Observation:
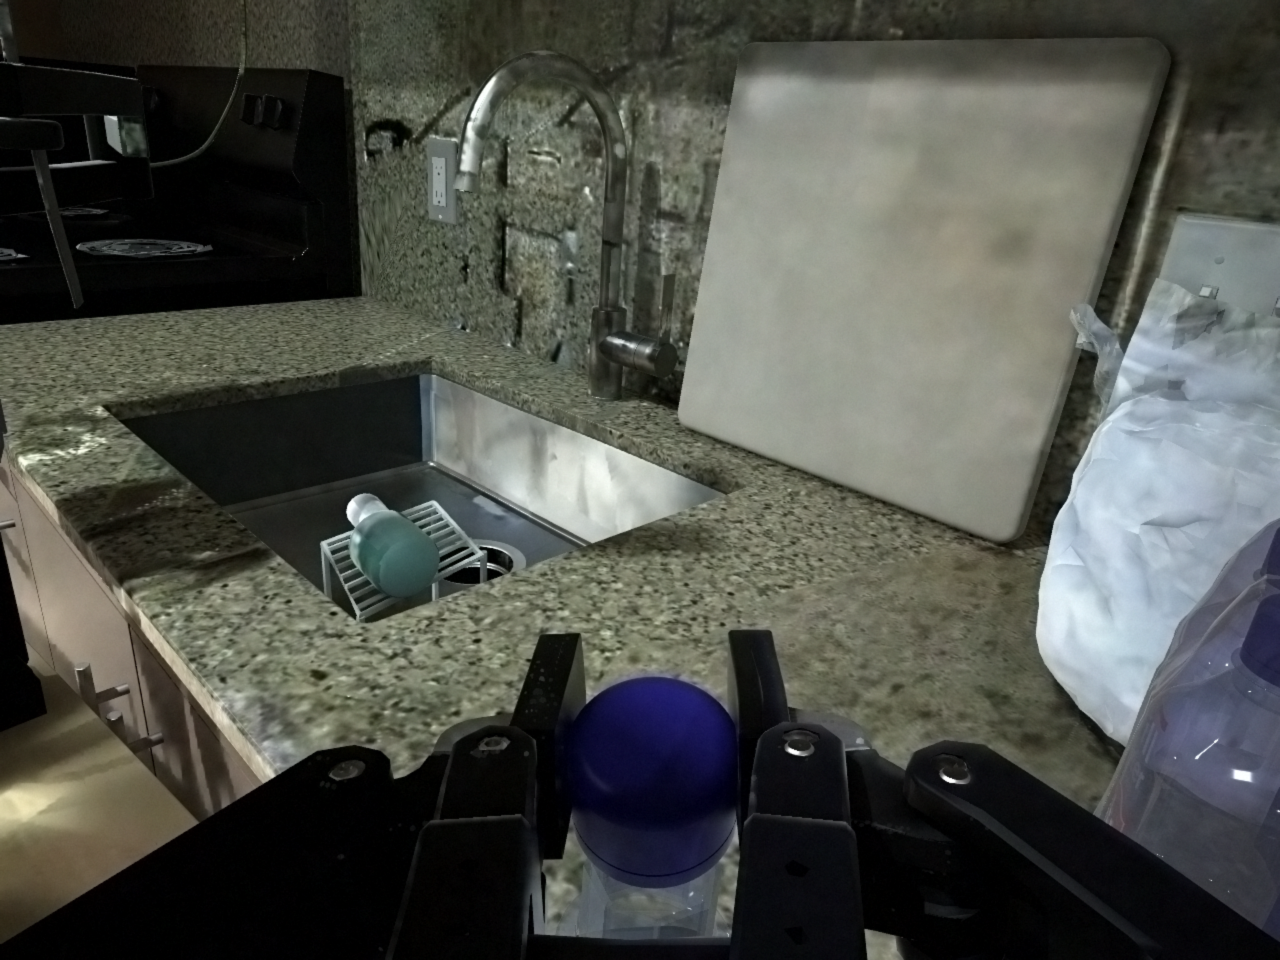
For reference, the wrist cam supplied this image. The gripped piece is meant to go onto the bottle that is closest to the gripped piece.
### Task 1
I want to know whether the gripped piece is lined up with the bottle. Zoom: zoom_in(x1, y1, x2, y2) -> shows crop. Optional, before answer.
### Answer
zoom_in(490, 630, 820, 960)
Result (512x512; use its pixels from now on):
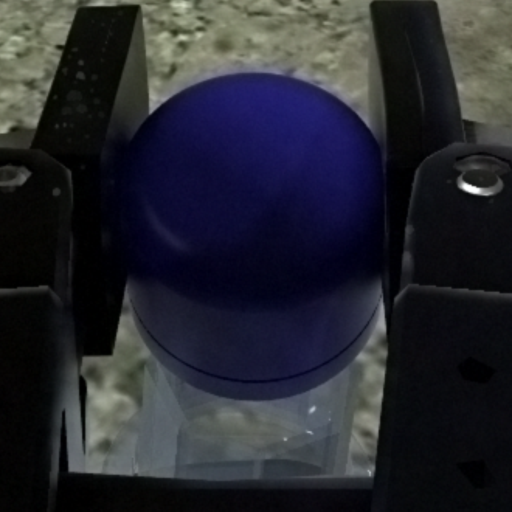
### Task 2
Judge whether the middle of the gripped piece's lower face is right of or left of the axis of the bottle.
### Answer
left
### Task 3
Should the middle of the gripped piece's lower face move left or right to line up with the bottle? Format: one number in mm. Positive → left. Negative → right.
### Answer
-0.9
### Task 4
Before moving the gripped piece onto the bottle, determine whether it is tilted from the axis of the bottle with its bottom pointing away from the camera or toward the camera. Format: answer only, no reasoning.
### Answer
away
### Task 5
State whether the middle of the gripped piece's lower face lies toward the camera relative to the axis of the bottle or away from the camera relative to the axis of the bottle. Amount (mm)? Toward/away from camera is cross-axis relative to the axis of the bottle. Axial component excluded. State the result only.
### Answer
7.3 mm away
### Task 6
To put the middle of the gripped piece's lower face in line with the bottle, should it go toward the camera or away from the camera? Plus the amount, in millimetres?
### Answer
7.3 mm toward
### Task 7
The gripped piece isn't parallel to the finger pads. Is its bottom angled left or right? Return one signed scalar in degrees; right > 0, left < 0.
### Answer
-1
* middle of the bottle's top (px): (253, 366)
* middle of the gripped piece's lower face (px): (255, 277)
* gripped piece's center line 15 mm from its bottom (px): (253, 197)
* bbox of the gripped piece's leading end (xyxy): [127, 170, 383, 403]
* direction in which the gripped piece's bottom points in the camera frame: [0.02, 0.81, 0.59]
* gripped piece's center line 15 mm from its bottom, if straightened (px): (266, 171)
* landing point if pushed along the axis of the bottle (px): (251, 315)
